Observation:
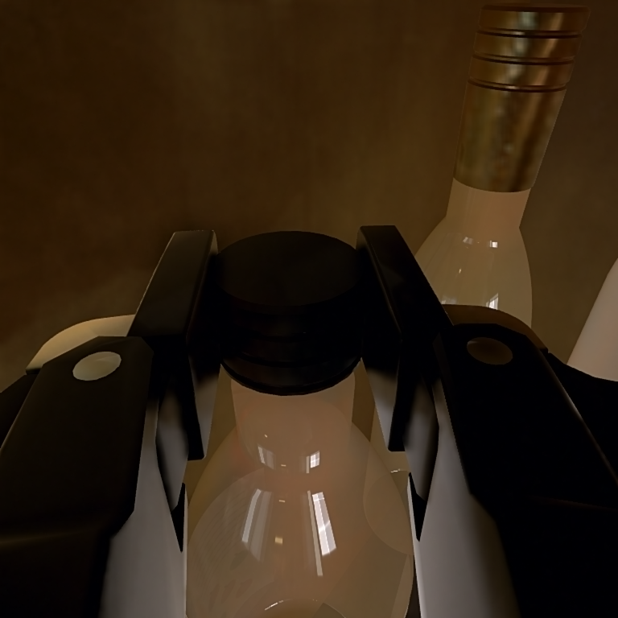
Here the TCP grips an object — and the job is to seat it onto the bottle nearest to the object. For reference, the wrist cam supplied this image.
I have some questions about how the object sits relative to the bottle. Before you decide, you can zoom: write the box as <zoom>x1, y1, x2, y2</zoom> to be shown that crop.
<zoom>150, 210, 390, 450</zoom>
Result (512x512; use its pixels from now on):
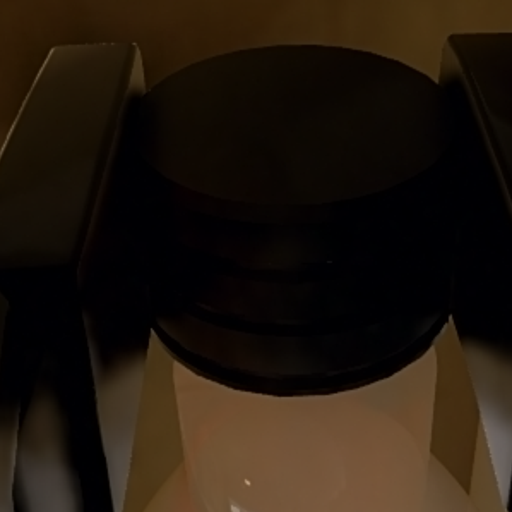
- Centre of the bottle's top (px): x=305, y=358
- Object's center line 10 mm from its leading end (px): x=297, y=200
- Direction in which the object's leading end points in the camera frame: [0.00, 0.82, 0.57]
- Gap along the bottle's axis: 5 mm
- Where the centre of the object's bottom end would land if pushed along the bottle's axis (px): x=301, y=324

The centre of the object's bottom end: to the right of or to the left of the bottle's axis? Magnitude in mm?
0 mm

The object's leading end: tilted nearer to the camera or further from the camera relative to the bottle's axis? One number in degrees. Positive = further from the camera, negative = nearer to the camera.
-2

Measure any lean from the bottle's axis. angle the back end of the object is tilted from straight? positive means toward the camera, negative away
-2°

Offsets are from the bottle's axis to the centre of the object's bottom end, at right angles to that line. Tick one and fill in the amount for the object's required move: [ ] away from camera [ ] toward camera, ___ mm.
Toward camera, 5 mm

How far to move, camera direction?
5 mm toward the camera.

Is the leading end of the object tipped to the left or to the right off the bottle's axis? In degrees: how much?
0°

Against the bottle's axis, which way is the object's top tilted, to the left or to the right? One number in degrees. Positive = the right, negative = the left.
0
